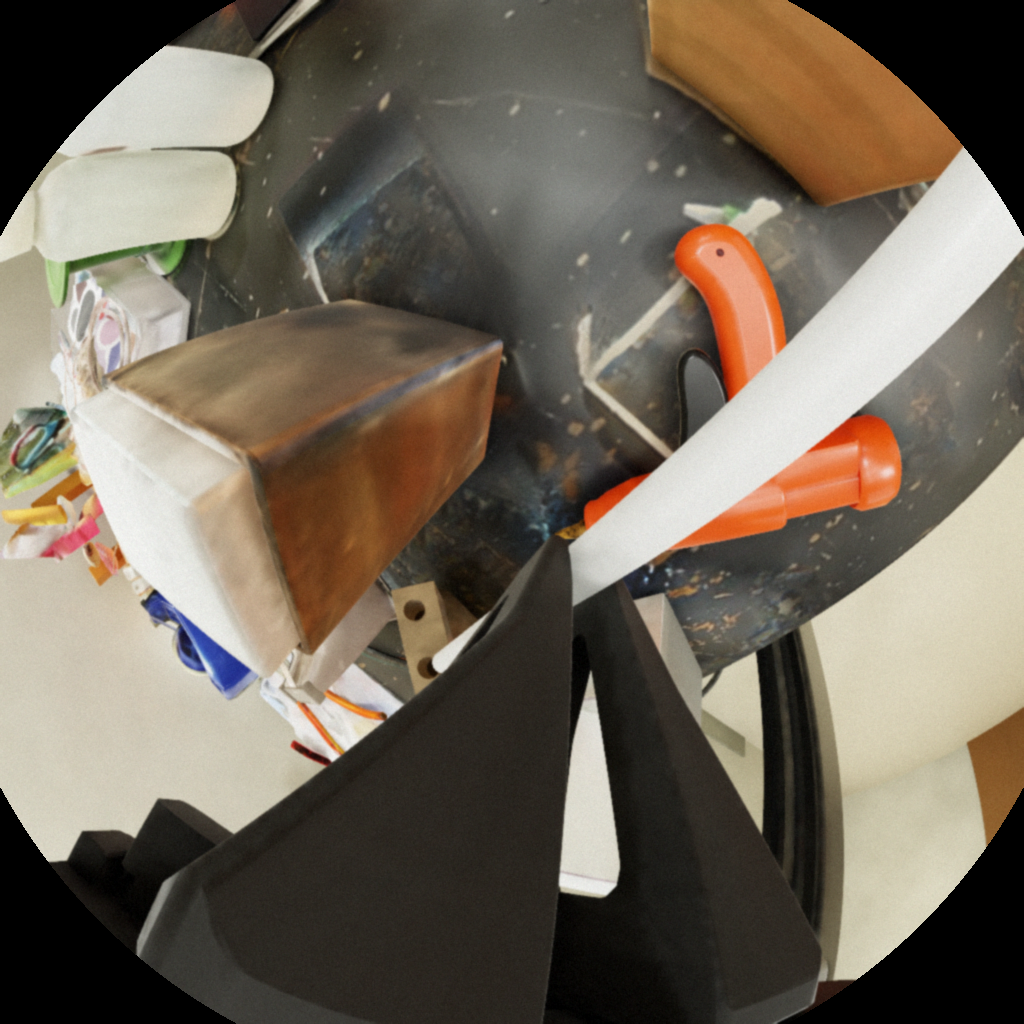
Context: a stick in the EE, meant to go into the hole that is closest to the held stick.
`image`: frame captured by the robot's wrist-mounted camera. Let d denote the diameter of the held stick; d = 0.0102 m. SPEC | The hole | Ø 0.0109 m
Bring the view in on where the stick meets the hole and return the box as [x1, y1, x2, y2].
[390, 620, 500, 730]
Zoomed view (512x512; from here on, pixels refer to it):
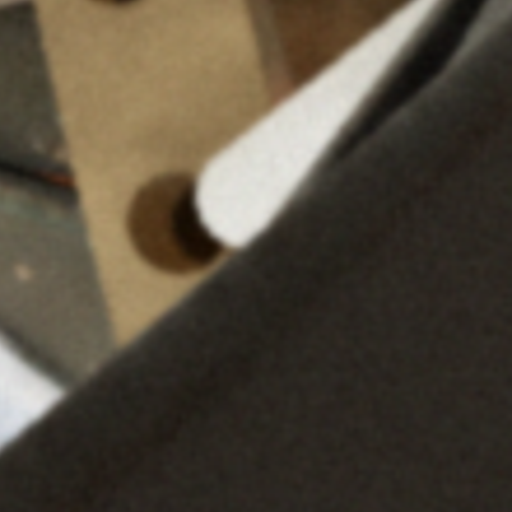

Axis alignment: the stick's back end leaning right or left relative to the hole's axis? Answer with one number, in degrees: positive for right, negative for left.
17

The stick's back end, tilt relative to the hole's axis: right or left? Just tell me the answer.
Right

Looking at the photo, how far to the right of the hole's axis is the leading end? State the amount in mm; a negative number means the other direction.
8

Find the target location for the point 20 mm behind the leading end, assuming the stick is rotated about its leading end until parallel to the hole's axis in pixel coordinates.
[226, 196]

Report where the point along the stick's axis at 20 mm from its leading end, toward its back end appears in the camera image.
[292, 169]

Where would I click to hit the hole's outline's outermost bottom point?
[177, 275]

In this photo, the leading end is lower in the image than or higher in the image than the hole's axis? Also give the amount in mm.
Higher, 3 mm

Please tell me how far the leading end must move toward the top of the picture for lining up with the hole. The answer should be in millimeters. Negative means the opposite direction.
-3

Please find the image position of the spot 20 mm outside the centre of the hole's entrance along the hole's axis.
[153, 223]

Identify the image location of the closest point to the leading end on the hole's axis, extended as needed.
[166, 223]

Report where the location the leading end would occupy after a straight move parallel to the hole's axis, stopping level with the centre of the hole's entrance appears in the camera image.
[253, 200]

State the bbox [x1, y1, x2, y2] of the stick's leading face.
[194, 148, 296, 250]

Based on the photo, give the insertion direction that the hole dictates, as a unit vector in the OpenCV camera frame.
[-0.09, 0.38, 0.92]

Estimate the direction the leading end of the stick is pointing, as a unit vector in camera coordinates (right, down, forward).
[-0.37, 0.47, 0.80]

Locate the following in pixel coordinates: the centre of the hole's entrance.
[178, 223]

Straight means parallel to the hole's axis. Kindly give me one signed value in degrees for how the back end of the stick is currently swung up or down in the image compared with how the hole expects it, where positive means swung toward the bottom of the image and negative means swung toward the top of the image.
-8°

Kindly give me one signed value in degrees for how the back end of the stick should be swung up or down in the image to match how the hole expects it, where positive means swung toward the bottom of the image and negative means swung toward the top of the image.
+8°

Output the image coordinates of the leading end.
[245, 199]
